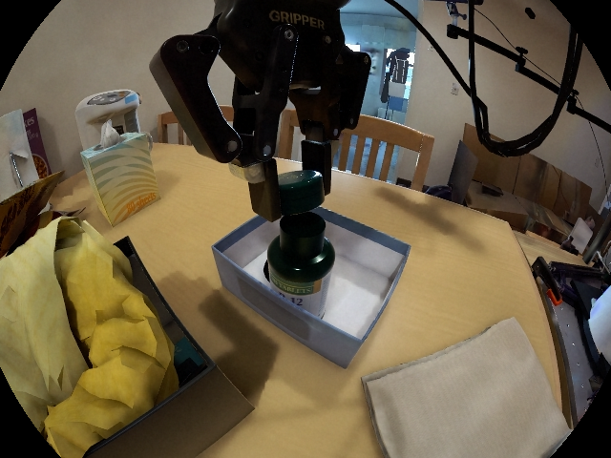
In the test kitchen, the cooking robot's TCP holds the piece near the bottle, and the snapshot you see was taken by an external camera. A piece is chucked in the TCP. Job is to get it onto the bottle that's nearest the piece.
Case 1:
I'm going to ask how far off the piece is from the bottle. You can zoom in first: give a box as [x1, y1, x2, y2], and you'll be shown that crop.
[250, 160, 350, 260]
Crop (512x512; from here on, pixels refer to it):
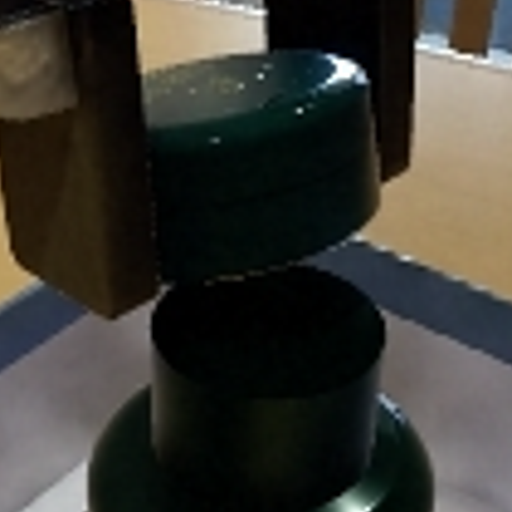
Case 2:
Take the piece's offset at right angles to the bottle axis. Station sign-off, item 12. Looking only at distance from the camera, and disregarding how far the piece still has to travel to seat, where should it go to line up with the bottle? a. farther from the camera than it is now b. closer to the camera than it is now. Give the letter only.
b
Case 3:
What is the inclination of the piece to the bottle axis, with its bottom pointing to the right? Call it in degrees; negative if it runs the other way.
11.4
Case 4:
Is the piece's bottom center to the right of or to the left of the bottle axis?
Left
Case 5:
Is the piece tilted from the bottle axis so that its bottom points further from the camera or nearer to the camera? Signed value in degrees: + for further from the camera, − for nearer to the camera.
-10.3
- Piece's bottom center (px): (230, 221)
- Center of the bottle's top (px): (268, 324)
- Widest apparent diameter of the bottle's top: 237 px
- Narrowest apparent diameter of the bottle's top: 138 px
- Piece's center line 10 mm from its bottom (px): (217, 148)
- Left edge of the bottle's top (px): (149, 320)
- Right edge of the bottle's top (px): (387, 328)
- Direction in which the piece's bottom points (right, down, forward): [0.15, 0.88, 0.44]
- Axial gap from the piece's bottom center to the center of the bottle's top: 11.9 mm
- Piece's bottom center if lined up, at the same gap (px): (272, 246)
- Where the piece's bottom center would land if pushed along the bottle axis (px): (228, 298)
